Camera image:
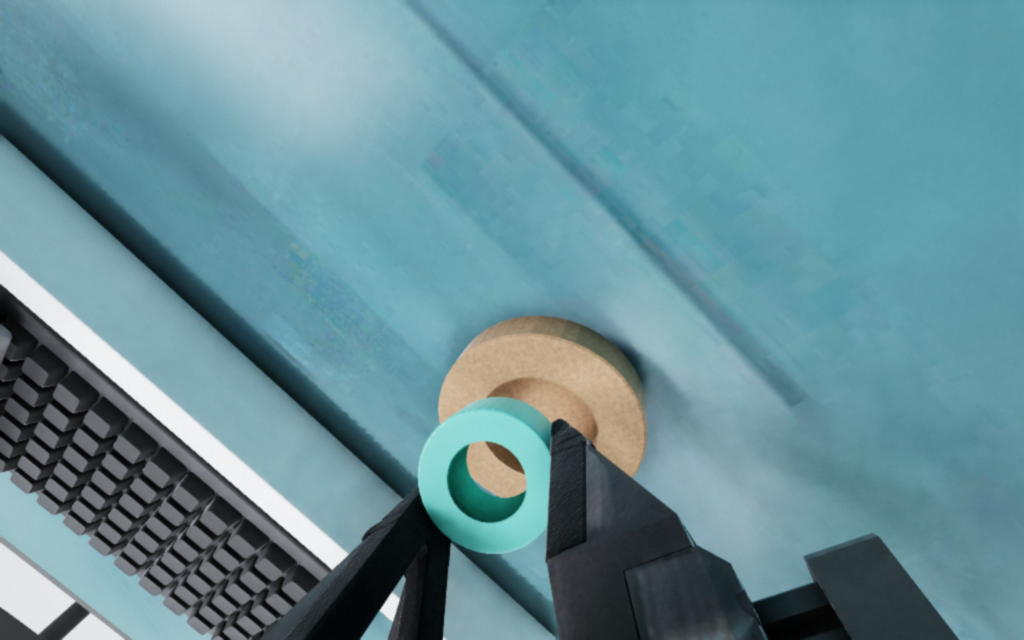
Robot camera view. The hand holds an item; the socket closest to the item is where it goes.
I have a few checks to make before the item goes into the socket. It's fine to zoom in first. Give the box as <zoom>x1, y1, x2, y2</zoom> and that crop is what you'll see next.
<zoom>370, 230, 670, 530</zoom>
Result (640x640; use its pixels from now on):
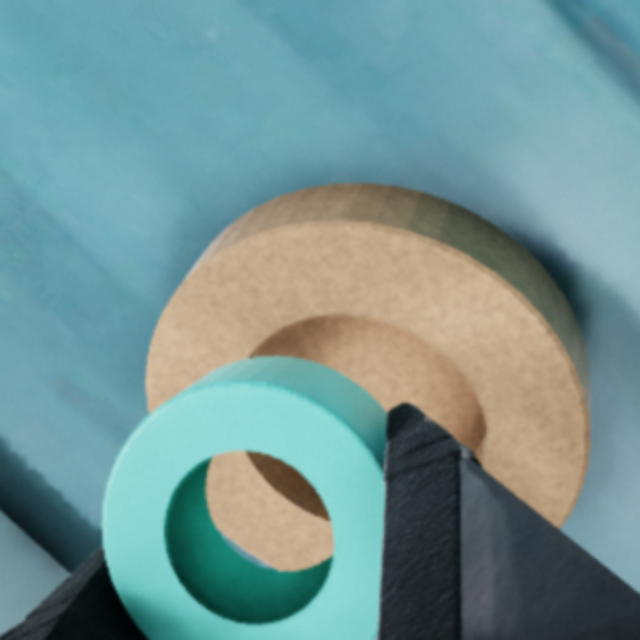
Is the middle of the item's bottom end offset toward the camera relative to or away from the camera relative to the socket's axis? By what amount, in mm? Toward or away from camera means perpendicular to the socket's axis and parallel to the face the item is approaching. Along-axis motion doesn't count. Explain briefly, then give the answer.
Leading end at (280, 493), socket at (356, 426)
Gap along the axis ≈ 30.1 mm
Pushed straight in, it lands at (324, 384)
Its miss has a component of 27.6 px toward the camera
Scale that way ≈ 4.51 px/mm
Offset = 27.6 / 4.51 = 6.1 mm
Final answer: Toward, 6.1 mm
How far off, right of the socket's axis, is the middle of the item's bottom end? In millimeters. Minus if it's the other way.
-8.0
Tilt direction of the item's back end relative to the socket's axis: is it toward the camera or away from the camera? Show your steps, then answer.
If it were straight, the item would be seen about 42° from end-on
It's seen about 22° from end-on
Its back end leans 42 - 22 = 20° toward the camera, so its leading end points away from the camera
Final answer: Toward
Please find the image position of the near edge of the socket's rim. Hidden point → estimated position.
(395, 324)
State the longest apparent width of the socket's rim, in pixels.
259 px
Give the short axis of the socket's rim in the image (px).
206 px
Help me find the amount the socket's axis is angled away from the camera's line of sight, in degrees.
38°
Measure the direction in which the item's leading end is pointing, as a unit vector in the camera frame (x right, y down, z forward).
[0.22, -0.04, 0.98]
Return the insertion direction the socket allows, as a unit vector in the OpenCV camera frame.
[0.24, -0.40, 0.89]
